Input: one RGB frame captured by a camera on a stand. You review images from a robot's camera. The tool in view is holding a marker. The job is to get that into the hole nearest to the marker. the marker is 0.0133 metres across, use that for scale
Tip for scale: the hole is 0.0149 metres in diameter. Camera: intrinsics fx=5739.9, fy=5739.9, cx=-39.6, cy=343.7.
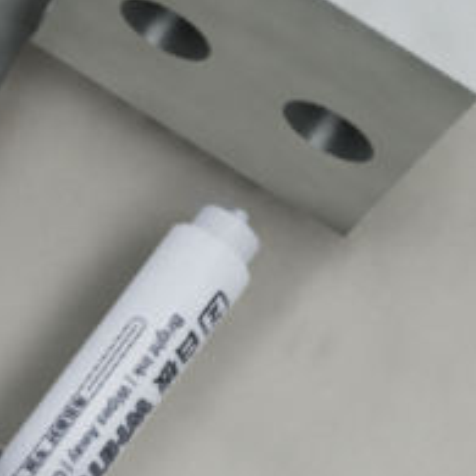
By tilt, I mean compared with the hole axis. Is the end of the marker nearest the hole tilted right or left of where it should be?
right
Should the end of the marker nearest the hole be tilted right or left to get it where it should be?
left
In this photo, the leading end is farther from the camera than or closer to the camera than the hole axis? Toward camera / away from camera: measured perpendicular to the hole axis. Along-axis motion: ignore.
closer
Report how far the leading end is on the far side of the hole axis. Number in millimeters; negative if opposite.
-6
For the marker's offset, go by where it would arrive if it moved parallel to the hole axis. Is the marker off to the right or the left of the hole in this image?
The left
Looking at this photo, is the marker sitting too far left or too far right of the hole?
It's sitting too far left.
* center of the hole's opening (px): (328, 131)
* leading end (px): (243, 211)
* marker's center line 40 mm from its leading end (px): (83, 423)
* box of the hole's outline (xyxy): [283, 100, 373, 162]
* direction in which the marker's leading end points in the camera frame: [0.58, -0.76, 0.31]
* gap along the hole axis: 20 mm
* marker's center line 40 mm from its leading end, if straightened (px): (108, 439)
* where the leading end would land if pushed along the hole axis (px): (309, 100)
